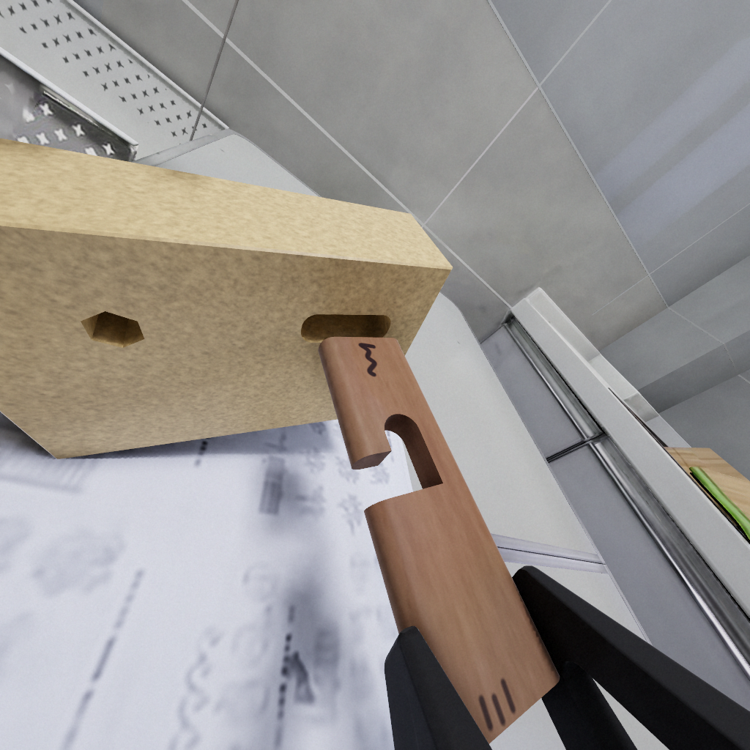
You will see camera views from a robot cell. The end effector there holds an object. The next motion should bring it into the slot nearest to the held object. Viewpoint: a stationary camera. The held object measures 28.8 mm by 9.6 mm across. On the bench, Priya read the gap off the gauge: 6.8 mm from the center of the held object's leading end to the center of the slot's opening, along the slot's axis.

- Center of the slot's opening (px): [348, 328]
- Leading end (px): [360, 347]
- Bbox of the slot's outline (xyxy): [300, 314, 390, 342]
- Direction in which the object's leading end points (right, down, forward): [-0.31, -0.79, 0.52]
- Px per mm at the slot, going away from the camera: 2.0
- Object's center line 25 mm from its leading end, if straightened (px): [384, 409]
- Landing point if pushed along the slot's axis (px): [354, 333]

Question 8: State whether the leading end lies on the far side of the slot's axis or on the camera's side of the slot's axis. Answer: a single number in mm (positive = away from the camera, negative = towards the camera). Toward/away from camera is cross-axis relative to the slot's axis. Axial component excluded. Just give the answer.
3

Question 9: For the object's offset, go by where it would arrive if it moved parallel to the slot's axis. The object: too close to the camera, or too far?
Too far

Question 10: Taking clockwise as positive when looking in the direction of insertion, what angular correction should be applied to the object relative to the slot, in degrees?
-3°

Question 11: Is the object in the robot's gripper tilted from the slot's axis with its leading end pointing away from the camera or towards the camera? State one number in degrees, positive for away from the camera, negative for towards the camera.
-1

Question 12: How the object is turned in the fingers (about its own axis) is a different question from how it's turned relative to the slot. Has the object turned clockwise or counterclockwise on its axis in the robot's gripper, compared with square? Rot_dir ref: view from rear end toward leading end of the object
Clockwise

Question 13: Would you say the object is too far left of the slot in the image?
No

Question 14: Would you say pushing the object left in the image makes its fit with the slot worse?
No
